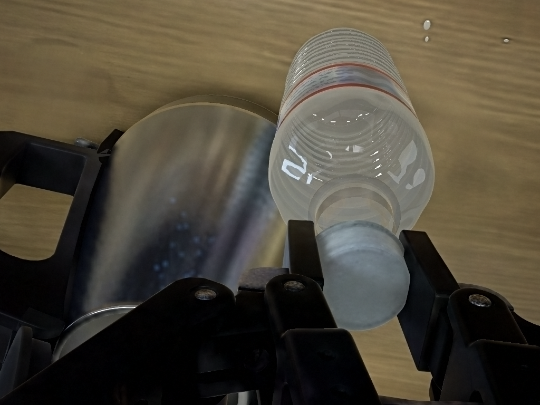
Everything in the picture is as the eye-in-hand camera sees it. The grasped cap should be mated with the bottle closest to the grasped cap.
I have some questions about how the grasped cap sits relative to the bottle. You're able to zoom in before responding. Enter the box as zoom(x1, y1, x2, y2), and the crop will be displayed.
zoom(250, 120, 470, 340)
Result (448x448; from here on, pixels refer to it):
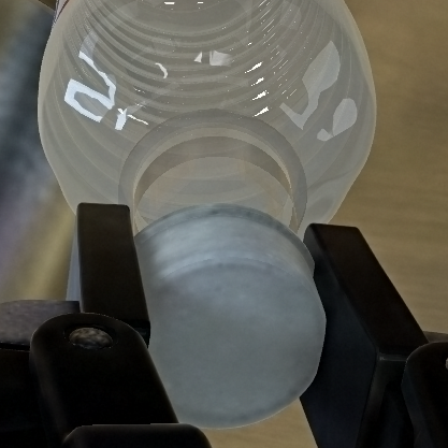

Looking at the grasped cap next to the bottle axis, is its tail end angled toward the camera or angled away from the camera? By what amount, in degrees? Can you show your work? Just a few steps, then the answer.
If it were straight, the grasped cap would be seen about 32° from end-on
It's seen about 32° from end-on
Its tail end leans 32 - 32 = 0°
=> 0°

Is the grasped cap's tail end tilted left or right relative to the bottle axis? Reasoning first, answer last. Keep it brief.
Leading end at (211, 298)
10 mm back along its center line: (221, 338)
If it were straight, that would be at (214, 340)
The difference has a component of 7.1 px right
At about 7.9 px/mm, that's 7.1 / 7.9 = 0.9 mm
Its tail end leans asin(0.9 / 10) = 5° that way, so its leading end points left
=> right

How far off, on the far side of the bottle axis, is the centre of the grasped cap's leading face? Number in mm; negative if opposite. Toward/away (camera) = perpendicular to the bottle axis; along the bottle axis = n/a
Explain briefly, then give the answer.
Leading end at (211, 298), bottle at (215, 230)
Gap along the axis ≈ 25.2 mm
Pushed straight on, it lands at (204, 210)
Its miss has a component of 21.4 px toward the camera
Scale that way ≈ 5.71 px/mm
Offset = 21.4 / 5.71 = 3.7 mm
=> -3.7

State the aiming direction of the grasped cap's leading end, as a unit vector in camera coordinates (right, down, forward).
[-0.01, -0.42, 0.91]

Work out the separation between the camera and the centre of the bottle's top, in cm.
19.2 cm
